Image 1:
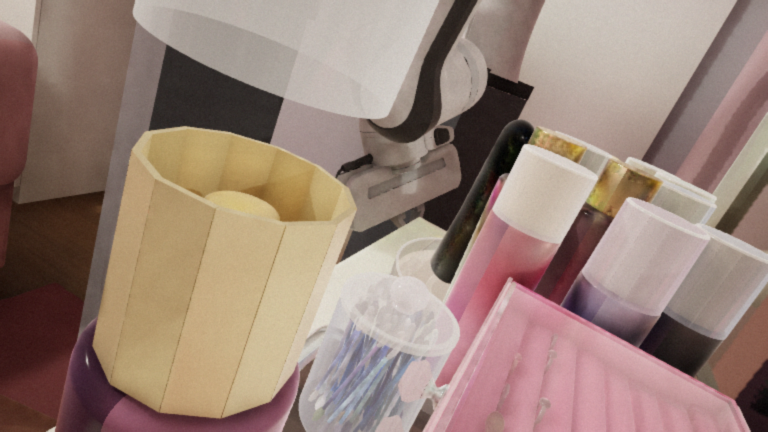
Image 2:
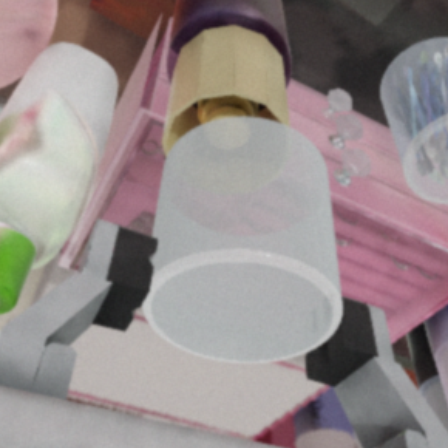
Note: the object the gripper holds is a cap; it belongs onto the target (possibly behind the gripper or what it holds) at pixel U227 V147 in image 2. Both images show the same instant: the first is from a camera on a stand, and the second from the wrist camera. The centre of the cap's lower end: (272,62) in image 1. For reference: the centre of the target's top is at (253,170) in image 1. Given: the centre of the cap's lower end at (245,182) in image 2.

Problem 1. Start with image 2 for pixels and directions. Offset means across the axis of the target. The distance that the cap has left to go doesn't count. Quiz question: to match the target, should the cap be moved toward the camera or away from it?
Away from it

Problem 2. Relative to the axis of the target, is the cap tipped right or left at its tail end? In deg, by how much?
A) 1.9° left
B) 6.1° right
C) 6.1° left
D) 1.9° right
A

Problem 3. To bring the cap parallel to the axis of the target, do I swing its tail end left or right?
right

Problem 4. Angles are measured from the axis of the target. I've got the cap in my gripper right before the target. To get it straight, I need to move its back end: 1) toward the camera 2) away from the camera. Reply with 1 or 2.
1

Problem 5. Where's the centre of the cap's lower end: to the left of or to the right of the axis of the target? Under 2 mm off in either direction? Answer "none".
right

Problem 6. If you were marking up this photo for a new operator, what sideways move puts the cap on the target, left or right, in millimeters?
Left, 5 mm
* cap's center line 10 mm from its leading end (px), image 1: (289,10)
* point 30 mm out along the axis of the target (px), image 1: (299,17)
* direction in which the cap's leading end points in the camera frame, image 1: [-0.41, 0.84, 0.36]
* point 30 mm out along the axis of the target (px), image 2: (225,212)
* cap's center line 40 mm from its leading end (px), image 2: (240,295)
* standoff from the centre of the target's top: 20 mm
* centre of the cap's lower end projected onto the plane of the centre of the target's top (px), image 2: (244,140)
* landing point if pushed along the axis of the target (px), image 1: (244,158)
